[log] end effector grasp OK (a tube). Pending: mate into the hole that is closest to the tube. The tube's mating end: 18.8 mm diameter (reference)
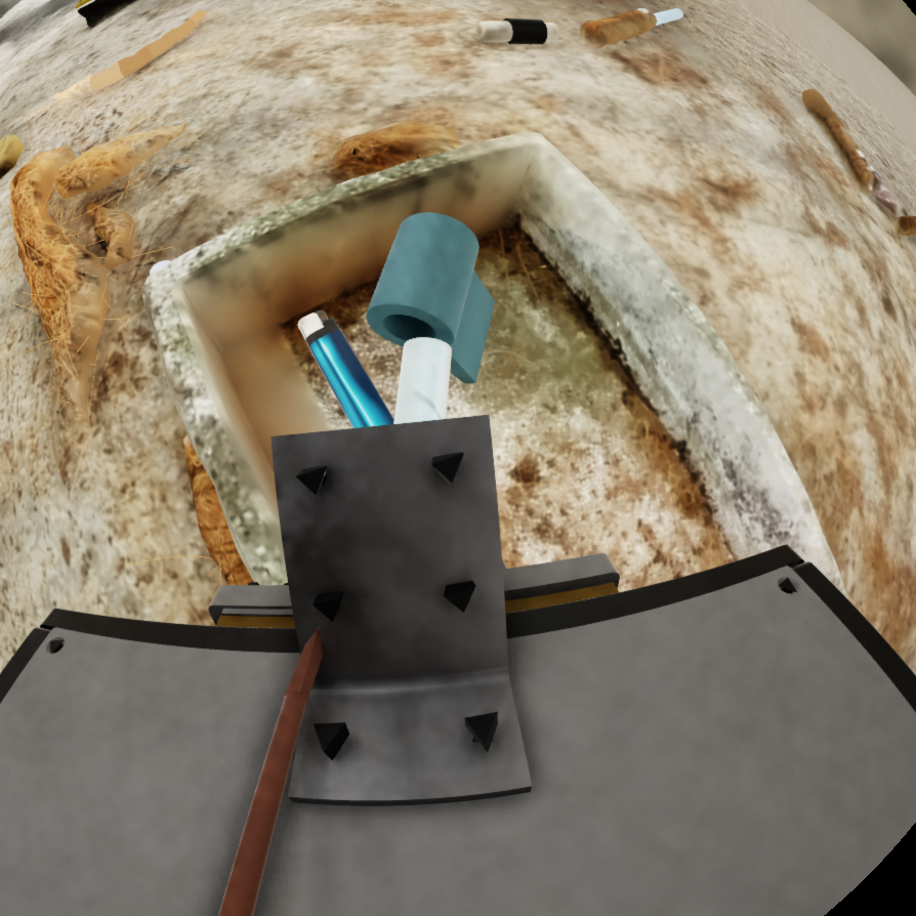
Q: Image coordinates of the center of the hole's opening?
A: (409, 329)

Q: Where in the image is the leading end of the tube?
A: (427, 347)

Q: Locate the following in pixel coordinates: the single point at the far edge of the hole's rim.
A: (406, 341)

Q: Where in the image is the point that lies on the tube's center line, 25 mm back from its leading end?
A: (421, 408)

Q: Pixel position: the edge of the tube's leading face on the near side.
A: (431, 337)

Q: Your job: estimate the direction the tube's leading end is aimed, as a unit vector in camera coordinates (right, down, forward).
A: [0.11, -0.96, 0.26]

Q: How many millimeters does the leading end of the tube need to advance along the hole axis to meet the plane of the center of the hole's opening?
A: 4.0 mm

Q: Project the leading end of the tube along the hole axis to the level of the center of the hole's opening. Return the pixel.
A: (430, 338)

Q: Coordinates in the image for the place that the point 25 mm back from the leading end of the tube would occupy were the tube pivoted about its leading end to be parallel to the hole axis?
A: (410, 406)

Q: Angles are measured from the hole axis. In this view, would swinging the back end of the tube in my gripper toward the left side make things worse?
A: No

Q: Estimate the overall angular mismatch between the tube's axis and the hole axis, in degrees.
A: 10°
